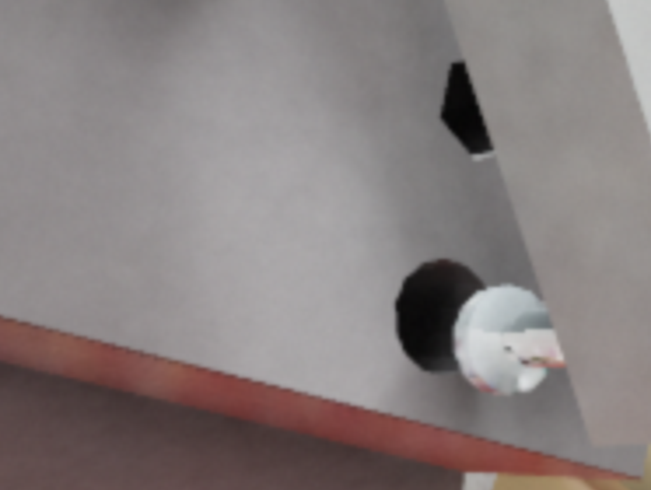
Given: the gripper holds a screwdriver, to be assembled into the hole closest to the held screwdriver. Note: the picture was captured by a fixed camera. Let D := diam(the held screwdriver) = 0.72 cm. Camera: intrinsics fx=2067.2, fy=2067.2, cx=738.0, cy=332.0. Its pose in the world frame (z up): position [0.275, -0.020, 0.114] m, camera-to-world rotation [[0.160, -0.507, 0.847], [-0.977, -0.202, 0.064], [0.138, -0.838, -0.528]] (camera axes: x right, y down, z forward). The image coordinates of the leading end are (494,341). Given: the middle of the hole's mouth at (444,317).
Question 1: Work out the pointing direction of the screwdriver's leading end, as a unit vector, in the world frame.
[0.51, 0.69, -0.51]
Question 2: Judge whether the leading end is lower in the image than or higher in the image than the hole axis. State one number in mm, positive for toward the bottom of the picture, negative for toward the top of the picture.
2
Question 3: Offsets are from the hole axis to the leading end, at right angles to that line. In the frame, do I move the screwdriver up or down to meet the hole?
up
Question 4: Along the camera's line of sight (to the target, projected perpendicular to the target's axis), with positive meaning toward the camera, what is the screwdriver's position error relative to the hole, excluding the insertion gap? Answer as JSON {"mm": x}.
{"mm": -2}
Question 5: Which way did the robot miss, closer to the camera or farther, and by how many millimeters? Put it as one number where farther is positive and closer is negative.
+2 mm
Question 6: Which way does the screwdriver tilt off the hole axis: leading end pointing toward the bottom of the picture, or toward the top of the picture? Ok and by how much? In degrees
Down, 1 degree
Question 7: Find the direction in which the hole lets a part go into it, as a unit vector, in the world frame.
[0.52, 0.69, -0.51]
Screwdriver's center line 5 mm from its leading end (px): (539,338)
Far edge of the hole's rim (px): (493,315)
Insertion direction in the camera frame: [-0.66, 0.02, 0.75]
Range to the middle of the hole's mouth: 14.0 cm
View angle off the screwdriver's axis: 35 degrees
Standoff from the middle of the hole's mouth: 3 mm
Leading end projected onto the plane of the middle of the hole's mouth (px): (471,341)
